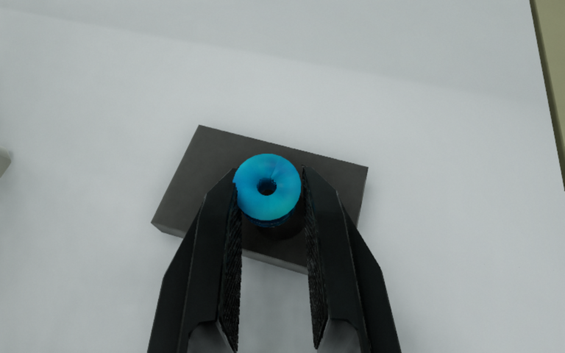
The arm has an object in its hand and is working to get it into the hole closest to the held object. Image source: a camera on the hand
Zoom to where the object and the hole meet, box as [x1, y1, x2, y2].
[180, 130, 320, 270]
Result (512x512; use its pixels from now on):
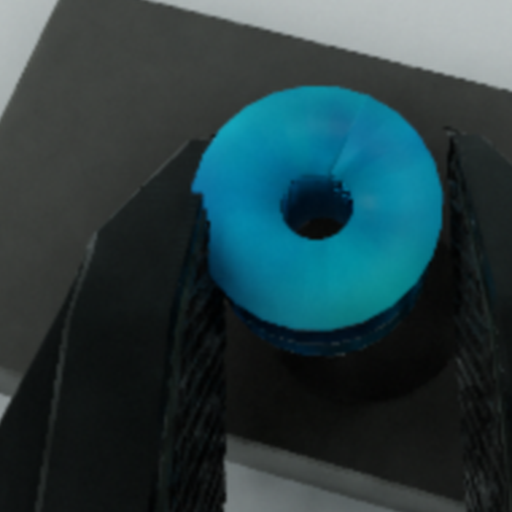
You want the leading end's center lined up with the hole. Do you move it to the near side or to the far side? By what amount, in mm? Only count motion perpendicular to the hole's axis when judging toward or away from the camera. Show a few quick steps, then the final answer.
Leading end at [323, 247], hole at [364, 301]
Gap along the axis ≈ 10.9 mm
Pushed straight in, it lands at [326, 287]
Its miss has a component of 14.7 px to the far side
Scale that way ≈ 9.15 px/mm
Offset = 14.7 / 9.15 = 1.6 mm
So: Near side, 1.6 mm
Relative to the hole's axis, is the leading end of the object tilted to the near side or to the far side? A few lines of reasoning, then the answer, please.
If it were straight, the object would be seen about 22° from end-on
It's seen about 13° from end-on
Its tail end leans 22 - 13 = 9° to the near side, so its leading end points to the far side
So: Far side
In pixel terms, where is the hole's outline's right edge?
[467, 297]
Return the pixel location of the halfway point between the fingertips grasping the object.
[320, 150]
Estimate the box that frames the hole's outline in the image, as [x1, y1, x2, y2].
[261, 207, 467, 402]
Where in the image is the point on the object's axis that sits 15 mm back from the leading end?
[317, 208]
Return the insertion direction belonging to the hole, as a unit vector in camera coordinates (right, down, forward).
[-0.01, 0.44, 0.90]
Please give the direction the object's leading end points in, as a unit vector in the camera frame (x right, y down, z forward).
[-0.01, 0.28, 0.96]
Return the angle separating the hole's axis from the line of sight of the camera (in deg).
20°
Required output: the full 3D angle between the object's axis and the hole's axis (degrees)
10°
